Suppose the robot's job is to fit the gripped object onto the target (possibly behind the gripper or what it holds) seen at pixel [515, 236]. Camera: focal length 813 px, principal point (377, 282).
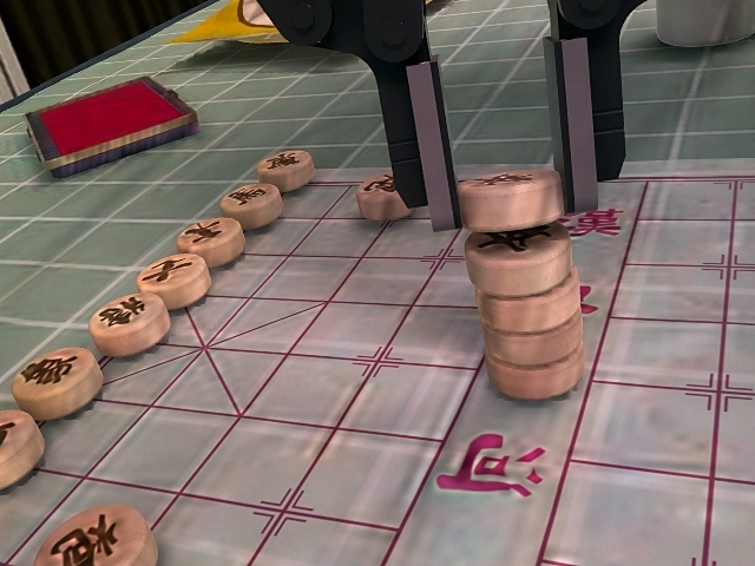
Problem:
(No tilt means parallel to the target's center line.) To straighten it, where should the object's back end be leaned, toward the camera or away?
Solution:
It should be leaned toward the camera.

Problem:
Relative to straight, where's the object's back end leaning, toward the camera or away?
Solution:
It's leaning away from the camera.

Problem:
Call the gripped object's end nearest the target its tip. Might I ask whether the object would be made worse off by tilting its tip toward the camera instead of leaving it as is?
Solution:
Yes
